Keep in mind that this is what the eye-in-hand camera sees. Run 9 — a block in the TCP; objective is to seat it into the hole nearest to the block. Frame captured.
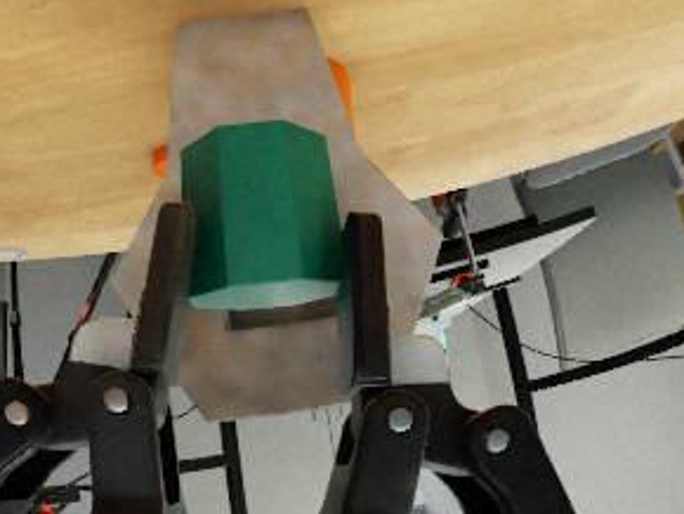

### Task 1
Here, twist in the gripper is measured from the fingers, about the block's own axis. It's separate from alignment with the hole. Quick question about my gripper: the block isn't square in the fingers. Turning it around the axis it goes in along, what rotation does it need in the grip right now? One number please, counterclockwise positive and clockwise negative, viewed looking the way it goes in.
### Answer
-9°

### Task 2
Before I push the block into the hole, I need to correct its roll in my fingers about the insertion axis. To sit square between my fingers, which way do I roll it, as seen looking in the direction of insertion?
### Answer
Clockwise

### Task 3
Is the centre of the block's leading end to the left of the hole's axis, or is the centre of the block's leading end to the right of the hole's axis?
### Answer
left

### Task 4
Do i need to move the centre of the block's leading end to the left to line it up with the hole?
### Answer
no

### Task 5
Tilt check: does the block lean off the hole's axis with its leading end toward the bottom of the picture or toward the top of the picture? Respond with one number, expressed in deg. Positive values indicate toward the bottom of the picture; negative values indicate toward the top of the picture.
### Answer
0
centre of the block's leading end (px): (263,242)
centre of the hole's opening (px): (278,264)
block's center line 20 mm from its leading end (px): (259,221)
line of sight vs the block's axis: 15°

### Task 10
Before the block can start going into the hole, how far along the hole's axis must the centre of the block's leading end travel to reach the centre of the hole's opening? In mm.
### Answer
Unclear when looking along the axis: probably 27 to 45 mm. A side view would settle it.
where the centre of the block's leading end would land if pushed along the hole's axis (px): (266,265)
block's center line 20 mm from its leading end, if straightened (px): (259,221)
